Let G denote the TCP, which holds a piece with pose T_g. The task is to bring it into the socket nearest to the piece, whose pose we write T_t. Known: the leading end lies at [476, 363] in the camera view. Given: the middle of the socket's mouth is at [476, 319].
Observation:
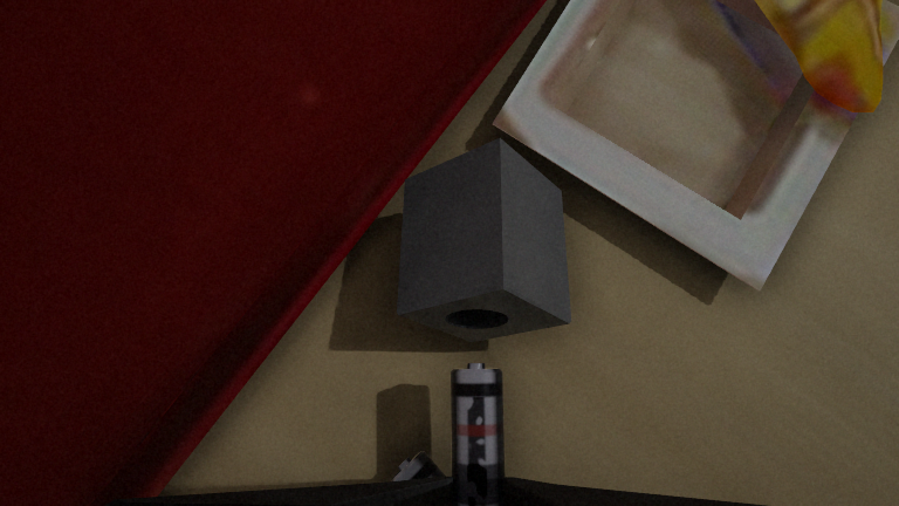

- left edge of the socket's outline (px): [444, 319]
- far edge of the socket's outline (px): [476, 328]
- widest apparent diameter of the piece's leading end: 52 px
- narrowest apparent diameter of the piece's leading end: 2 px
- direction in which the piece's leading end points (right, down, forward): [-0.01, -0.99, 0.16]
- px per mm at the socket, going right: 5.1
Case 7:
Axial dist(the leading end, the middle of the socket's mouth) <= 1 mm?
no
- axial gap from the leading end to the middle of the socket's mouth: 7.9 mm
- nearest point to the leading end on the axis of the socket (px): [476, 359]
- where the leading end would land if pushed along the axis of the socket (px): [476, 324]
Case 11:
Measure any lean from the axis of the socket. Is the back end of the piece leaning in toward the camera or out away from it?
away
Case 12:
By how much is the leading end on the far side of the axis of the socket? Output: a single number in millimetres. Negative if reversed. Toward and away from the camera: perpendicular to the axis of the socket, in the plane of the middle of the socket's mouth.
3.4
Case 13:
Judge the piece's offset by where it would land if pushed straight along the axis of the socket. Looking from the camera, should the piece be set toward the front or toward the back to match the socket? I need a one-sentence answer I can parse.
It should be set toward the front.
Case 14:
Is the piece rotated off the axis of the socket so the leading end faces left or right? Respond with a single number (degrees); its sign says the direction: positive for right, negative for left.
-1
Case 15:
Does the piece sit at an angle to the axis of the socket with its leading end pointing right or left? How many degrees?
left, 1 degree
